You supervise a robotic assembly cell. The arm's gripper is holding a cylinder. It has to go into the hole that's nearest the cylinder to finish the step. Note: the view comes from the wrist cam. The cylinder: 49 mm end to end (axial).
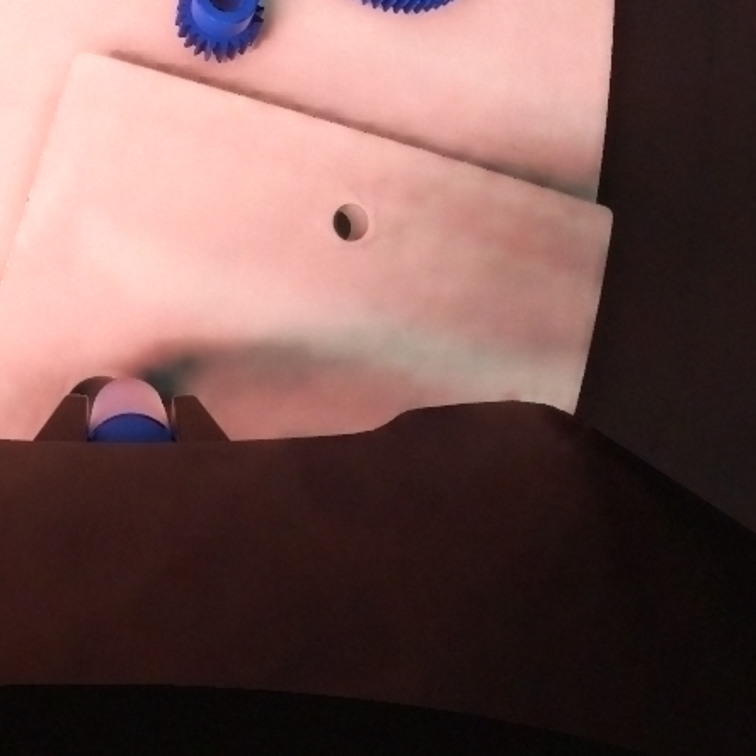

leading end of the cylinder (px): (127, 411)
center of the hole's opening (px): (102, 412)
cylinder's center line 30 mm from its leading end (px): (129, 437)
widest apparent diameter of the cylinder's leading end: 70 px
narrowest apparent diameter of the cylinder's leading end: 67 px

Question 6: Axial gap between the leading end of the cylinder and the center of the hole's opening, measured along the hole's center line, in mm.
Can't tell exactly from nearly end-on: about 0 to 13 mm. A look from the side would settle it.
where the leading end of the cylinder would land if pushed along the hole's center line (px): (127, 410)

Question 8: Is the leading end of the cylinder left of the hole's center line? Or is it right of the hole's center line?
right

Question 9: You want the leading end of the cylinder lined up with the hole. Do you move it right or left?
left

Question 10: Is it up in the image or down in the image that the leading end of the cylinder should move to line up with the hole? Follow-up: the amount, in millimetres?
down, 0.5 mm
